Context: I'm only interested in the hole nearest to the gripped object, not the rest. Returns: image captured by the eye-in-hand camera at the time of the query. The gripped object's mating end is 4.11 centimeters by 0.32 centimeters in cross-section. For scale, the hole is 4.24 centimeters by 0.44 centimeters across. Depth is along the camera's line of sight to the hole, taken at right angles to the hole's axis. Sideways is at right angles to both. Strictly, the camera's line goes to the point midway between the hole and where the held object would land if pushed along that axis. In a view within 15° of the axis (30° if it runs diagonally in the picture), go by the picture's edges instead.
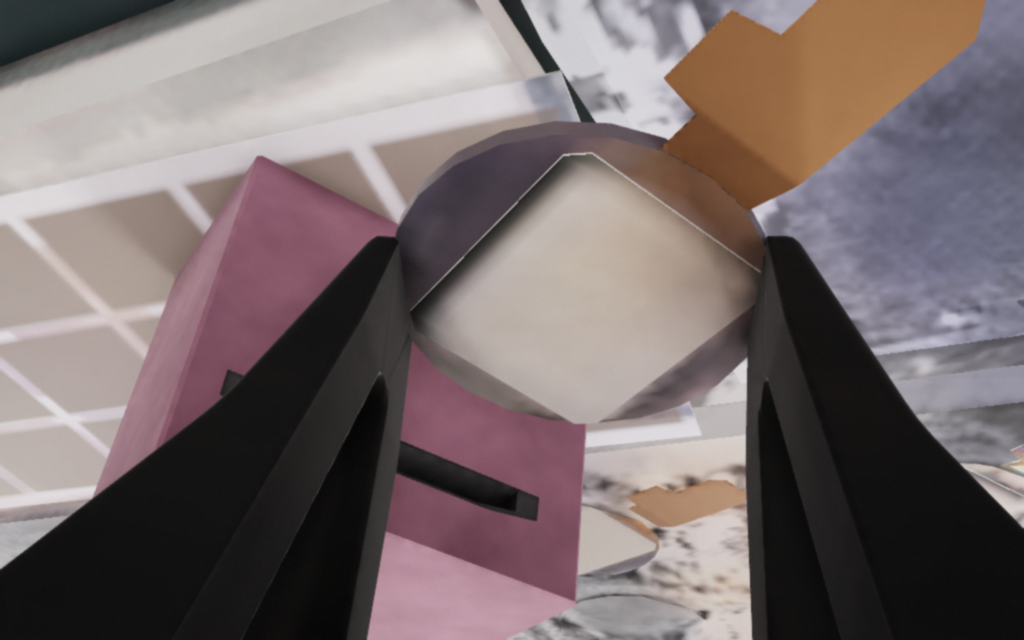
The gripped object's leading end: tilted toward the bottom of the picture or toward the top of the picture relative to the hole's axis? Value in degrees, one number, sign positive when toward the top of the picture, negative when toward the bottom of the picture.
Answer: -3
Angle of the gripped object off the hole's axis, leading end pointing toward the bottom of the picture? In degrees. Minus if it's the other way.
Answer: 3
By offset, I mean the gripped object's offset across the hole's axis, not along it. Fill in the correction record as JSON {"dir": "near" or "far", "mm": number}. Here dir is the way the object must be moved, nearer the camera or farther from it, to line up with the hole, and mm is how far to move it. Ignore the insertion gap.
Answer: {"dir": "far", "mm": 2}
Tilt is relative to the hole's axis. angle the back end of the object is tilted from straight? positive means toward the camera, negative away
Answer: -4°
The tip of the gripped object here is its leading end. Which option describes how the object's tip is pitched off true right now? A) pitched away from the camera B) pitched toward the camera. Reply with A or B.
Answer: B
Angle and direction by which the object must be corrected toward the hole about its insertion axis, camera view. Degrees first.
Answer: 5° counterclockwise
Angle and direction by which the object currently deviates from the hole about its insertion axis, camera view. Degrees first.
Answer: 5° clockwise
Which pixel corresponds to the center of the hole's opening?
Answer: (390, 453)
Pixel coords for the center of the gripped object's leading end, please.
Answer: (475, 387)
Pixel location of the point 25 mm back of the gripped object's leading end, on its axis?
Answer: (600, 270)
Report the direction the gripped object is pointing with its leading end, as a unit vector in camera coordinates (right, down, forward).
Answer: [-0.56, 0.54, 0.63]
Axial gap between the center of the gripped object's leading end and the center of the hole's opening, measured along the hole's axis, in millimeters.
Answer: 24 mm
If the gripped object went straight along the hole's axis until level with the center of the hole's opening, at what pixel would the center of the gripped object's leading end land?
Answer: (381, 462)
